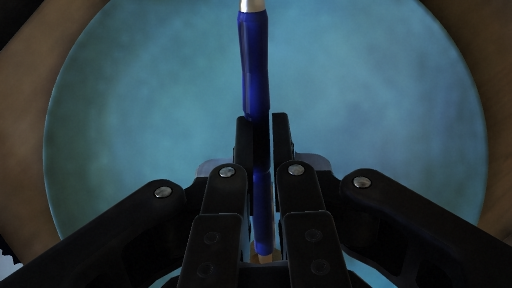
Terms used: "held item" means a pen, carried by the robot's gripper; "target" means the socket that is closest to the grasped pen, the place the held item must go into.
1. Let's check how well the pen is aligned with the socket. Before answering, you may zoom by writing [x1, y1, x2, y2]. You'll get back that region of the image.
[210, 180, 310, 280]
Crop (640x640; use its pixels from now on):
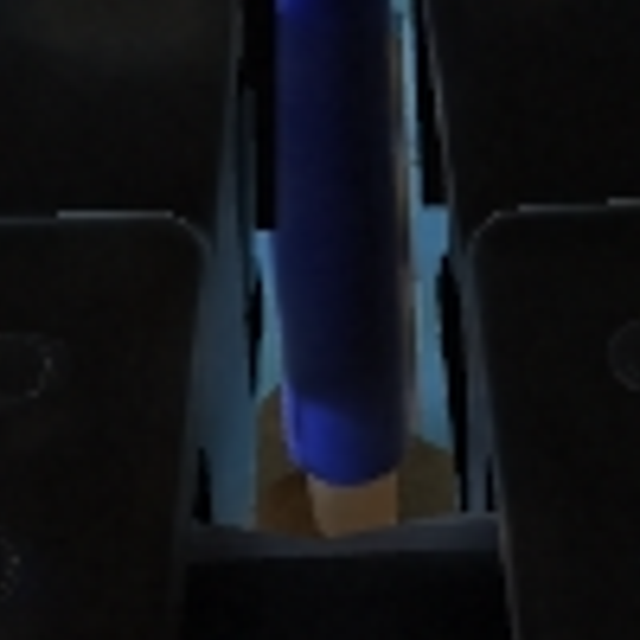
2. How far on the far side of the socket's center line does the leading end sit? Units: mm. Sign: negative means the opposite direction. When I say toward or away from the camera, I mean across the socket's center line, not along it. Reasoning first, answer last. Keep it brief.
Leading end at (355, 518), socket at (325, 518)
Gap along the axis ≈ 2.0 mm
Pushed straight in, it lands at (356, 535)
Its miss has a component of 18.2 px towards the camera
Scale that way ≈ 9.67 px/mm
Offset = 18.2 / 9.67 = 1.9 mm
Answer: -1.9
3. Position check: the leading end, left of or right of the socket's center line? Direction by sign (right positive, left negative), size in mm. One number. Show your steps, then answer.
Leading end at (355, 518), socket at (325, 518)
Gap along the axis ≈ 2.0 mm
Pushed straight in, it lands at (356, 535)
Its miss has a component of 30.2 px right
Scale that way ≈ 12.21 px/mm
Offset = 30.2 / 12.21 = 2.5 mm
Answer: 2.5
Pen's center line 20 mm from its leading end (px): (345, 337)
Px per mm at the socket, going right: 12.2
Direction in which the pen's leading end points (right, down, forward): [0.05, 0.85, 0.52]
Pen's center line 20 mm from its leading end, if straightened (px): (344, 338)
